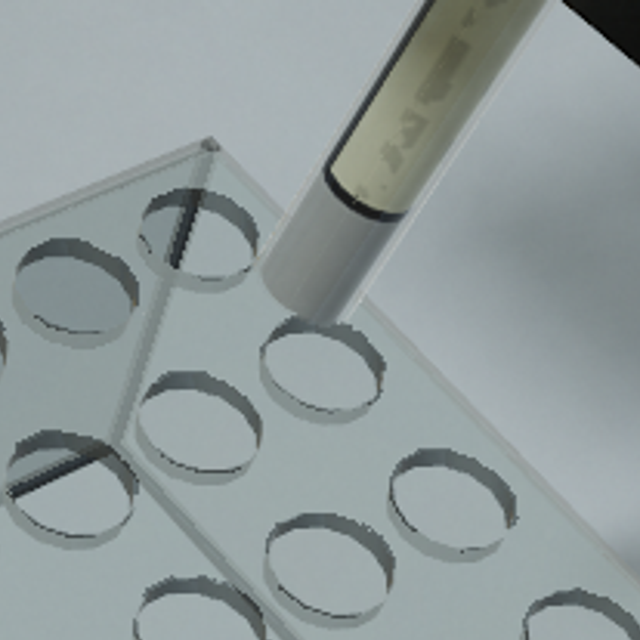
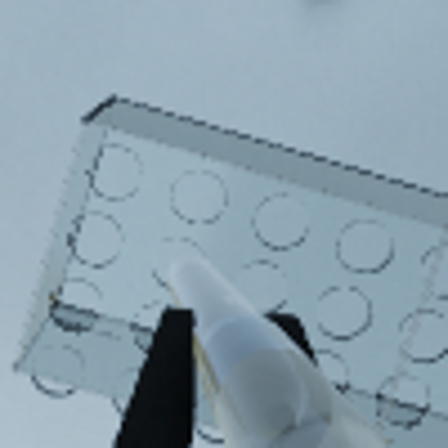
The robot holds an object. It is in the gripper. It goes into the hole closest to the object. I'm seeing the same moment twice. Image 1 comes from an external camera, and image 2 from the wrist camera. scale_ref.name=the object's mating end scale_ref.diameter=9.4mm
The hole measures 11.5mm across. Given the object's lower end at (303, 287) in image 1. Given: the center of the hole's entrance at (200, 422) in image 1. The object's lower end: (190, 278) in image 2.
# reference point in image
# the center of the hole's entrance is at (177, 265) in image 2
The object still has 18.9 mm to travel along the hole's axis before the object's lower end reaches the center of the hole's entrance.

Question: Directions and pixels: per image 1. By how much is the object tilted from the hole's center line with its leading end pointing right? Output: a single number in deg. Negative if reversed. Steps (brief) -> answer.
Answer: Leading end at (303, 287)
20 mm back along its center line: (413, 116)
If it were straight, that would be at (365, 114)
The difference has a component of 46.0 px right
At about 12.2 px/mm, that's 46.0 / 12.2 = 3.8 mm
Its rear end leans asin(3.8 / 20) = 11° that way, so its leading end points left
Answer: -11
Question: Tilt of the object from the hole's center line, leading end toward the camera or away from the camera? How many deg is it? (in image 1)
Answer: toward, 7°
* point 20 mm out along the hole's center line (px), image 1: (252, 267)
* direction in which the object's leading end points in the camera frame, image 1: [-0.43, 0.60, 0.67]
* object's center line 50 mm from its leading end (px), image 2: (213, 313)
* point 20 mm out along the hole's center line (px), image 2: (169, 292)
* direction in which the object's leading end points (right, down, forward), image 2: [-0.10, 0.05, 0.99]
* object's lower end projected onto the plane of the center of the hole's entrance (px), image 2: (196, 253)
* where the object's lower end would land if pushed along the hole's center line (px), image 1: (252, 431)
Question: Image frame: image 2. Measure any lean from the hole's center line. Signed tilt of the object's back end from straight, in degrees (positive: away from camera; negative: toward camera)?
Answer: -12°
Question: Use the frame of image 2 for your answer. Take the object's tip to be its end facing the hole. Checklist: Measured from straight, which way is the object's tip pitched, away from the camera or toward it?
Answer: The tip is pitched 12° away from the camera.
